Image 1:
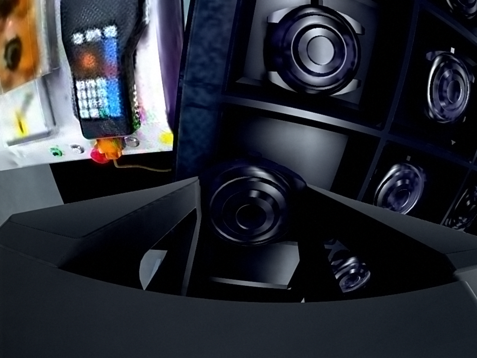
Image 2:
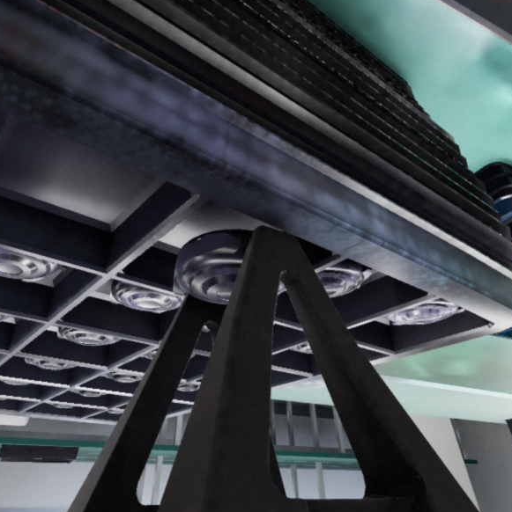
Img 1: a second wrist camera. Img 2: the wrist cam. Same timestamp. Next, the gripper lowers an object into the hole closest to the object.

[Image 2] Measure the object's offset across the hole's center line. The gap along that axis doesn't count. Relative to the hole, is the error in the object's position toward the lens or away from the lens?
Toward the lens
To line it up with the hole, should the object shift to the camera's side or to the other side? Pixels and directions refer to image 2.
the other side
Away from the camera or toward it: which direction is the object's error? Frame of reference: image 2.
Toward the camera.
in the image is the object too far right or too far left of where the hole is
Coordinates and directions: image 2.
too far right
